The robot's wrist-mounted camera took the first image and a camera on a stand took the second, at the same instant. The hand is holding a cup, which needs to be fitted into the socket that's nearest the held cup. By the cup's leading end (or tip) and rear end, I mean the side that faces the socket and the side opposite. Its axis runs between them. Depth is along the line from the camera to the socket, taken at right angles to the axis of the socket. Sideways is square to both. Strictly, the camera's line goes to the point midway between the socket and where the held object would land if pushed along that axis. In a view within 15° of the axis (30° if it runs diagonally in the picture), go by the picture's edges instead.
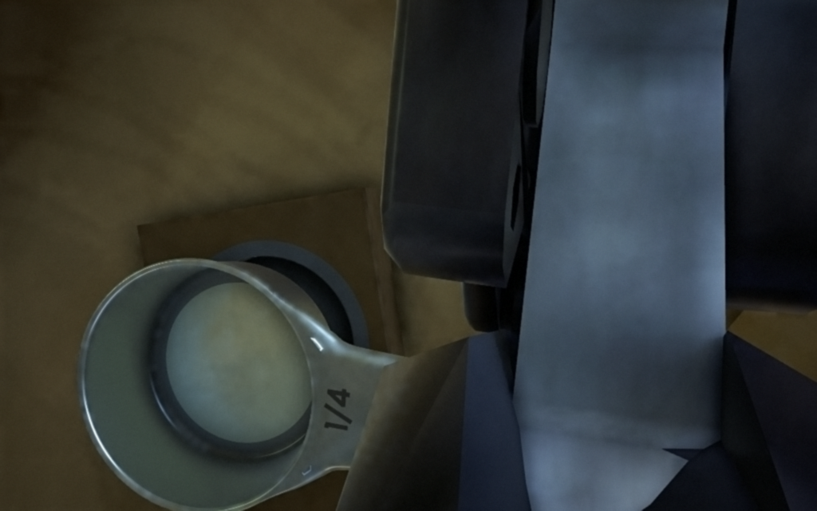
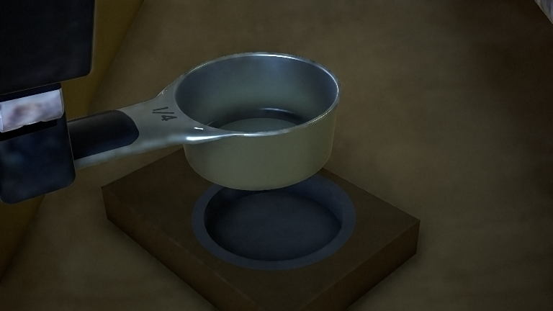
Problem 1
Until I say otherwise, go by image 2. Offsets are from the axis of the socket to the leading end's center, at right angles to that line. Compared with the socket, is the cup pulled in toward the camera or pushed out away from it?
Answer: Pulled in
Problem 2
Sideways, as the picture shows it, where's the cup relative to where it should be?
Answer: Too far left
